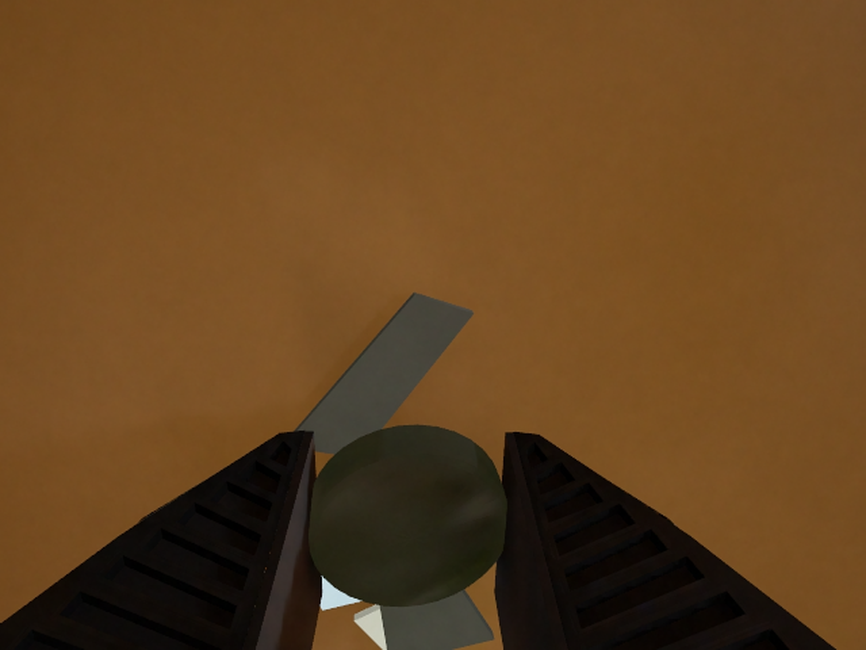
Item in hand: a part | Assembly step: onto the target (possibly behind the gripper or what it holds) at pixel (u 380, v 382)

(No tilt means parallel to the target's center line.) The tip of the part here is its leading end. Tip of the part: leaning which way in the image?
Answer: Left
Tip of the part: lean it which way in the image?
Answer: Right
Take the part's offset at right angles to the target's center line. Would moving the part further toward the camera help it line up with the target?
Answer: Yes
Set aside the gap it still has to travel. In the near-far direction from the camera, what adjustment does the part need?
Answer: Move it nearer the camera.
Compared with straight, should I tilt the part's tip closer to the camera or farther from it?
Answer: Farther from the camera.
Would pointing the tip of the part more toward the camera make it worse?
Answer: Yes
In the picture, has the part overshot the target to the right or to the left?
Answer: It has overshot to the right.
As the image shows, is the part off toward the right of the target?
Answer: Yes
